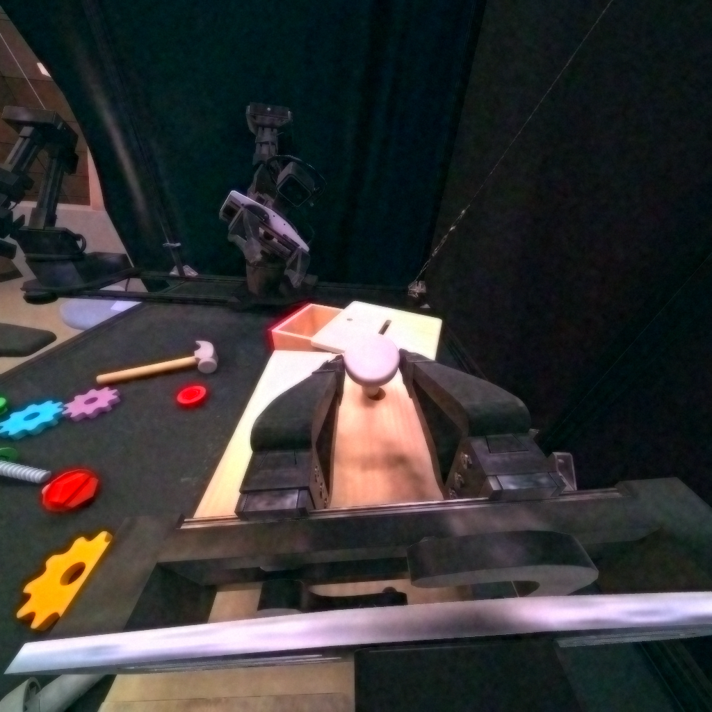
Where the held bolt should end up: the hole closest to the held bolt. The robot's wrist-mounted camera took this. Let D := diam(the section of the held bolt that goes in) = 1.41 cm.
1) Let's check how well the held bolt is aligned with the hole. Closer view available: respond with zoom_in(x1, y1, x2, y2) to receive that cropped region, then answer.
zoom_in(320, 320, 420, 420)
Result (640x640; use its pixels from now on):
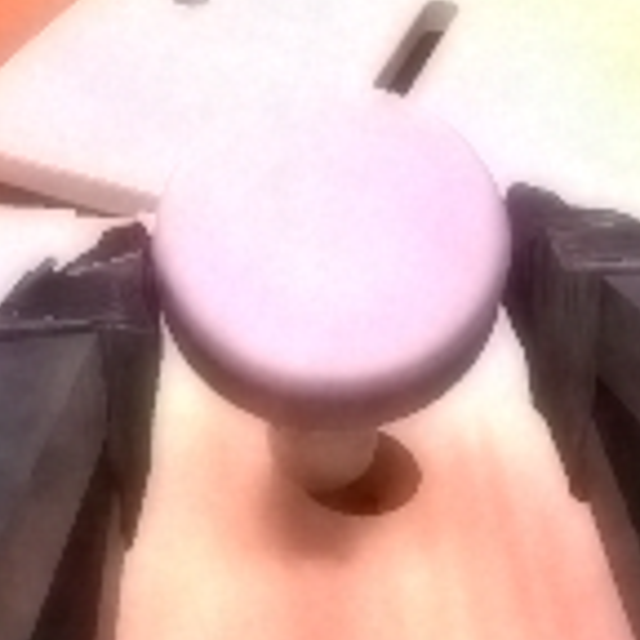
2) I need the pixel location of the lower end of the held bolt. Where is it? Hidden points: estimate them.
[321, 438]
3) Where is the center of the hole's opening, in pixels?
[356, 468]
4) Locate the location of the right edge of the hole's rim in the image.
[421, 479]
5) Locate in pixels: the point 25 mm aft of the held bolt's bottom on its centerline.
[325, 357]
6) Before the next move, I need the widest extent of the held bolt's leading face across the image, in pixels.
110
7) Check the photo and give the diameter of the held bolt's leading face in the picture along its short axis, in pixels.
103
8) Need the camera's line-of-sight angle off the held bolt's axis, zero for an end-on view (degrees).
20.9
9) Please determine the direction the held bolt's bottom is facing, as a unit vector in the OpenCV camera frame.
[0.04, 0.48, 0.88]
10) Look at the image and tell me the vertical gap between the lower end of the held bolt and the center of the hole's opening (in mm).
4.6
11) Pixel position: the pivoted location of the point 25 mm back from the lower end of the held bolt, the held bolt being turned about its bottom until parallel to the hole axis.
[343, 279]
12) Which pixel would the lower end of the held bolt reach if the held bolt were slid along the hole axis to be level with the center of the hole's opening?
[317, 465]
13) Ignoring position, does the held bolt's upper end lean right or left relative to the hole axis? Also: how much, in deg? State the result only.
1.4° left
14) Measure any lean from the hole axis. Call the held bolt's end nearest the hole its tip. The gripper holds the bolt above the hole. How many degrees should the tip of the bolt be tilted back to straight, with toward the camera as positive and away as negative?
+27.1°
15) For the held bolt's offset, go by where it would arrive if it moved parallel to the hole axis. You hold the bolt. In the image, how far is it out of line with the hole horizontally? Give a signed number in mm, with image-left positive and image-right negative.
+5.0 mm
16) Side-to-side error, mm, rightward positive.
-5.0 mm
